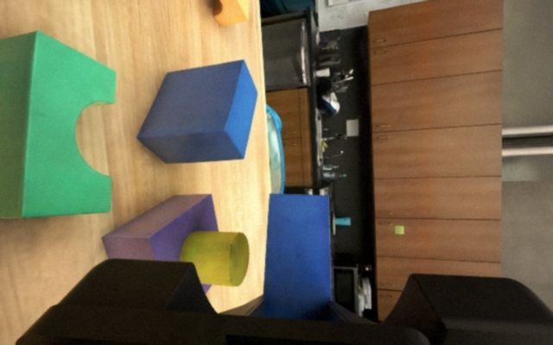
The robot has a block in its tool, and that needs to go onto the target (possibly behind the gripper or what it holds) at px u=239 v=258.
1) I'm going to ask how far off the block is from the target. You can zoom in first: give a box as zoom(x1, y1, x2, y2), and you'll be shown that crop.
zoom(200, 125, 420, 345)
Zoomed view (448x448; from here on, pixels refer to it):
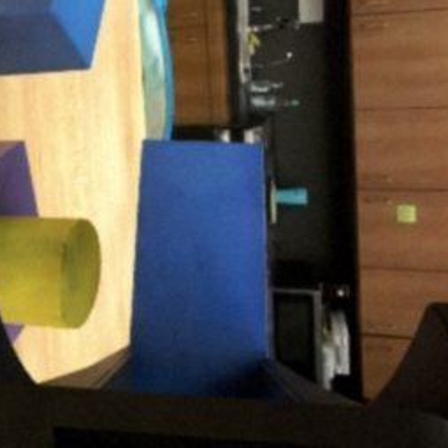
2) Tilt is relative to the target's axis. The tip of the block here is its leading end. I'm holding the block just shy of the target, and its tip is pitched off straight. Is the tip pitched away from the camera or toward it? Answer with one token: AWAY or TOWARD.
TOWARD
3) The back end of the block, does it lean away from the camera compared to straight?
Yes
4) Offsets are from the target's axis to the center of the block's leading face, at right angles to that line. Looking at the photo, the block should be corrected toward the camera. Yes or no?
No
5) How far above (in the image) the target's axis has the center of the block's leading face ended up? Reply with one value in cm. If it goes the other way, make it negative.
0.03
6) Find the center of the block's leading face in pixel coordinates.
[144, 274]
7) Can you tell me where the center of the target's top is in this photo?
[82, 272]
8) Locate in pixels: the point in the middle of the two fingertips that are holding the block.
[192, 361]
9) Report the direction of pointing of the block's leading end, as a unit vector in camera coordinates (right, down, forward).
[-1.00, -0.02, 0.08]
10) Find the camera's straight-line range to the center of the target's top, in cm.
20.4 cm
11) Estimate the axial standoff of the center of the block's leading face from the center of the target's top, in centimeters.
2.53
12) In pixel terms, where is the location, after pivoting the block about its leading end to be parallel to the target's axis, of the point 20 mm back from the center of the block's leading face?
[202, 277]
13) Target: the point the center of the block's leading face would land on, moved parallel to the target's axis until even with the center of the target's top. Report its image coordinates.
[77, 271]
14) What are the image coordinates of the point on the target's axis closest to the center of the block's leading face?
[148, 275]
